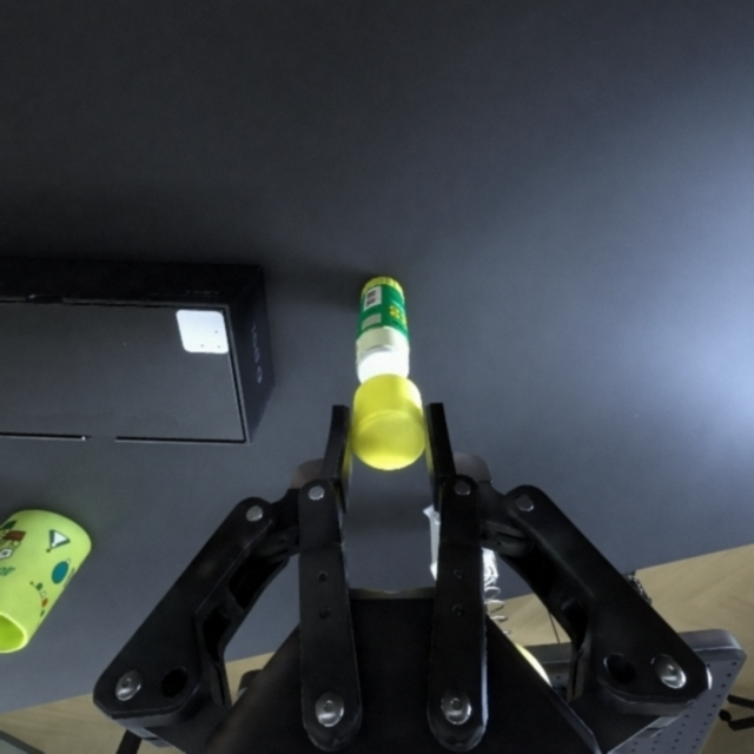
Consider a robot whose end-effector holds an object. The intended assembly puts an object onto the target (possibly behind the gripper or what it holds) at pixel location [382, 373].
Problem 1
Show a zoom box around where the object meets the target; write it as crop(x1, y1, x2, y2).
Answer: crop(290, 330, 460, 500)
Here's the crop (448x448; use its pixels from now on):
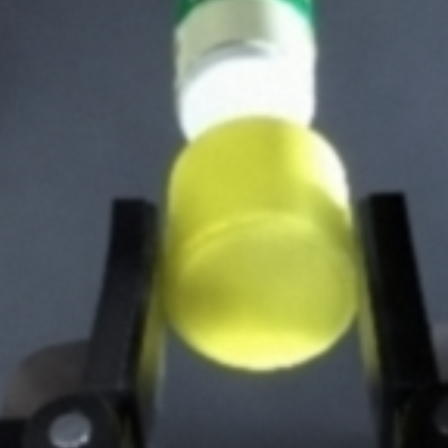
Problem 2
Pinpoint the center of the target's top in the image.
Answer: [244, 115]
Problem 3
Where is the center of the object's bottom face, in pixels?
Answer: [257, 191]
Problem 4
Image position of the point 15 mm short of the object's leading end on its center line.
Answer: [259, 242]
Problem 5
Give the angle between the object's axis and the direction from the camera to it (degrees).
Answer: 34
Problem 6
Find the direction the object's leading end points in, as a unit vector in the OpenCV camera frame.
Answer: [0.00, -0.51, 0.86]
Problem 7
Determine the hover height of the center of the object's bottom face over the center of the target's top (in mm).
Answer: 19.3
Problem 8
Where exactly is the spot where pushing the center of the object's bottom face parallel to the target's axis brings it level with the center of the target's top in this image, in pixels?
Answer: [256, 133]
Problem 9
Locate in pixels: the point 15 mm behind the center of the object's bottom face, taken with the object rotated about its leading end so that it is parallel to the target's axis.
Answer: [258, 243]
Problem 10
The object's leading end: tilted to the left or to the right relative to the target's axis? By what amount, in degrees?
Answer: 0°
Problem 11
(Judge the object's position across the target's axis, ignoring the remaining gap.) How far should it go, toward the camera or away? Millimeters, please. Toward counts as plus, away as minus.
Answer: +3.9 mm
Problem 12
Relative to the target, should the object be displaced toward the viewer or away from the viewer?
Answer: Toward the viewer
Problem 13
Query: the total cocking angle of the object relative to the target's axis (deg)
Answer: 1
